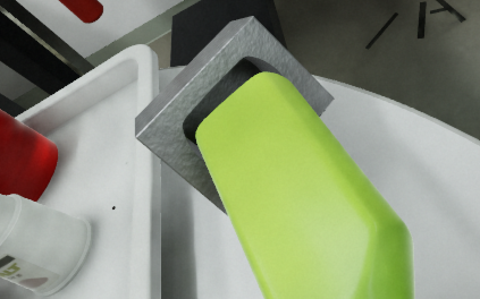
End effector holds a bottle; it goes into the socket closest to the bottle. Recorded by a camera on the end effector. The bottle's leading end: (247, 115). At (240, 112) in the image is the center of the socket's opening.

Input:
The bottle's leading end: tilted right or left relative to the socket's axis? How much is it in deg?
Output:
9 deg left

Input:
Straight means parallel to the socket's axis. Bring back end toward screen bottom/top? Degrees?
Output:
Toward screen top, 28°

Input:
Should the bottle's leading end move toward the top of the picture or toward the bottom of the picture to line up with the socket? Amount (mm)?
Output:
0 mm

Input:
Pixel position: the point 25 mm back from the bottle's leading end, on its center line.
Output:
(272, 156)

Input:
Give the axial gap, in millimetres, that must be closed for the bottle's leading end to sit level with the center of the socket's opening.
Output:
9 mm

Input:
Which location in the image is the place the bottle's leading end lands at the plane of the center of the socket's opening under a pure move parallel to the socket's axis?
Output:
(242, 112)

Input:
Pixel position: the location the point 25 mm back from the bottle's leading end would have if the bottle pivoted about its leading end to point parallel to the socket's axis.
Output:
(264, 126)
